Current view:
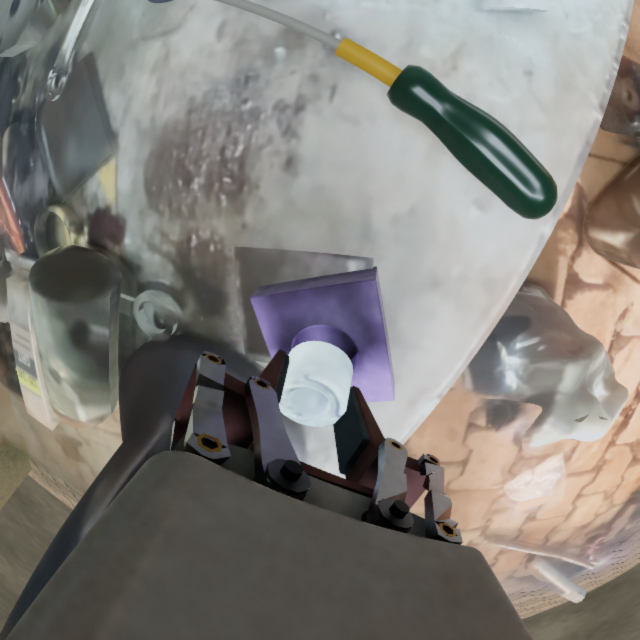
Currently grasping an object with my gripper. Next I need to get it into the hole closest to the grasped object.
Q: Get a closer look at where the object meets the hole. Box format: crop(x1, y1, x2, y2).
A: crop(250, 290, 400, 440)
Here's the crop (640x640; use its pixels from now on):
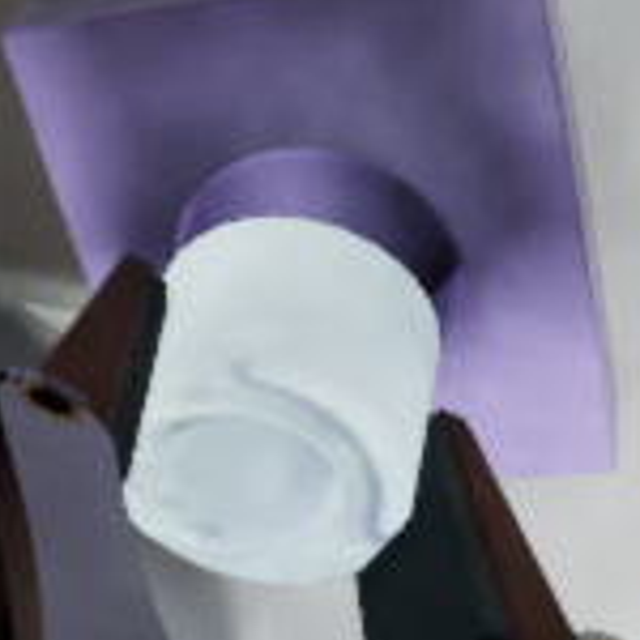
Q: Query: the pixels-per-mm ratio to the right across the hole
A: 7.2
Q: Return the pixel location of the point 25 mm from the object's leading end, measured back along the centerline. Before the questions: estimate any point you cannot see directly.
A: (256, 469)
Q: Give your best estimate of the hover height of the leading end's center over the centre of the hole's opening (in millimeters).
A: 12.6 mm
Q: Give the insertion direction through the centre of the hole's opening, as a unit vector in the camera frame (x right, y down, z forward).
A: [0.18, -0.48, 0.86]
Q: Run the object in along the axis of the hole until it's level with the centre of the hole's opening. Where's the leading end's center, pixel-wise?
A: (313, 277)
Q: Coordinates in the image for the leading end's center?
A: (297, 332)
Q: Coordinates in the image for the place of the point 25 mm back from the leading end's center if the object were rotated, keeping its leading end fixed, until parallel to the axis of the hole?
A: (258, 458)
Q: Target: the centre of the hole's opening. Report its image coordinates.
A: (316, 274)
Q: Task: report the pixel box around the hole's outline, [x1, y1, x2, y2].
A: [175, 148, 461, 387]
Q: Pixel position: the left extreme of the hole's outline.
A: (177, 232)
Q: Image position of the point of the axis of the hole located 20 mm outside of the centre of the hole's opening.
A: (289, 363)
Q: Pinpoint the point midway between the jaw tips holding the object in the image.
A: (263, 408)
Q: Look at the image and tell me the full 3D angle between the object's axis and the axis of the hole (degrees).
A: 4°
